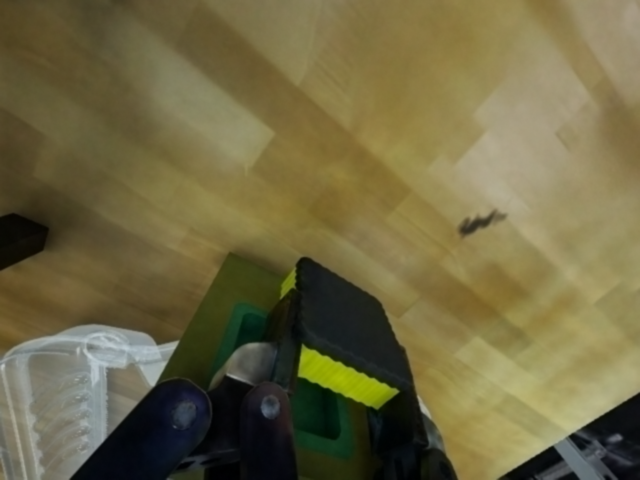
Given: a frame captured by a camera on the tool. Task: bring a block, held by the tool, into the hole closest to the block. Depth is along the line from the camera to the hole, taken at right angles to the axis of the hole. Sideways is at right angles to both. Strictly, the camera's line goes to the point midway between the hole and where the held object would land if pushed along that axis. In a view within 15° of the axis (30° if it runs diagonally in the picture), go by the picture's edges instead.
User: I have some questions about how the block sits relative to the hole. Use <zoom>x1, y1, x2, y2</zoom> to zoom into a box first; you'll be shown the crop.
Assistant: <zoom>140, 230, 390, 480</zoom>
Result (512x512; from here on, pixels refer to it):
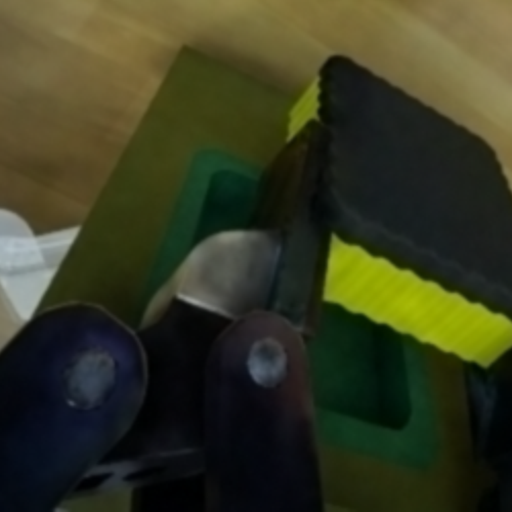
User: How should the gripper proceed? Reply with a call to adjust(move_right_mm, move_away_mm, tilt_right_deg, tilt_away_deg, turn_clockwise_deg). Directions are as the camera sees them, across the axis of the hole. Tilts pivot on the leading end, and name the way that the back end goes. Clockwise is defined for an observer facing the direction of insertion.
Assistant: adjust(-6.2, -4.2, -5, 0, 1)
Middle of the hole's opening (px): (301, 281)
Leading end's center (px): (380, 224)
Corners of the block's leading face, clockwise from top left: (288, 104), (446, 190), (497, 377), (268, 280)
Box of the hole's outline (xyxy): [157, 163, 415, 437]
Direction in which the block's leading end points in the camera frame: [-0.59, 0.74, 0.31]
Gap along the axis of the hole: 22.0 mm
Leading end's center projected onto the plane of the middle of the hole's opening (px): (330, 289)
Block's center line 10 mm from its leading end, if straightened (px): (404, 192)
